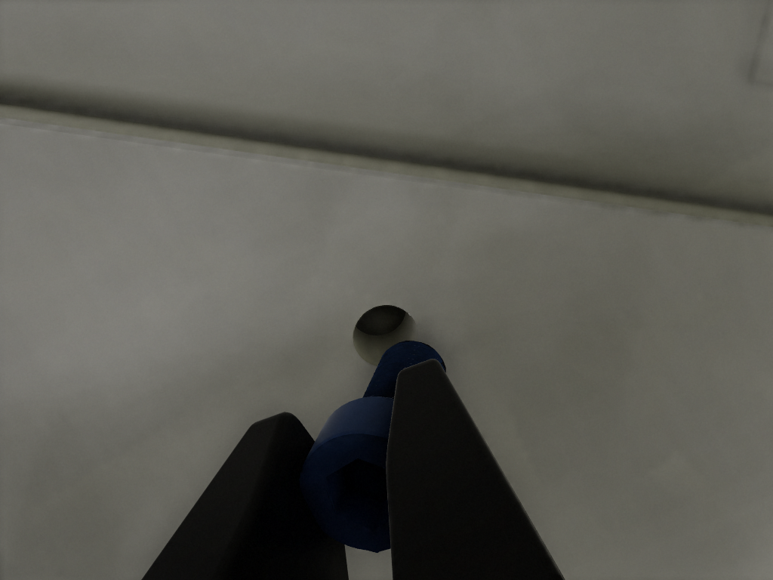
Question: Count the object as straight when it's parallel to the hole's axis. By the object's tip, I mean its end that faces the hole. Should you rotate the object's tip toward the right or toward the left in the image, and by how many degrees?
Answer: Toward the left, 16°

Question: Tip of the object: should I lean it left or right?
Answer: Left.

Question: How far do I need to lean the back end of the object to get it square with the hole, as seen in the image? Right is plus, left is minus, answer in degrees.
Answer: 16°

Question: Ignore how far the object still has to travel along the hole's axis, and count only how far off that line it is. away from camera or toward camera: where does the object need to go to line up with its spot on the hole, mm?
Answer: away from camera, 1.2 mm

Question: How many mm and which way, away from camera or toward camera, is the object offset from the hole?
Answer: 1.2 mm toward the camera.

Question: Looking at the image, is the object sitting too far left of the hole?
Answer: No

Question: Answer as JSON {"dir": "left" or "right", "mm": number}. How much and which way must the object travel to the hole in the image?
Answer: {"dir": "left", "mm": 2.1}
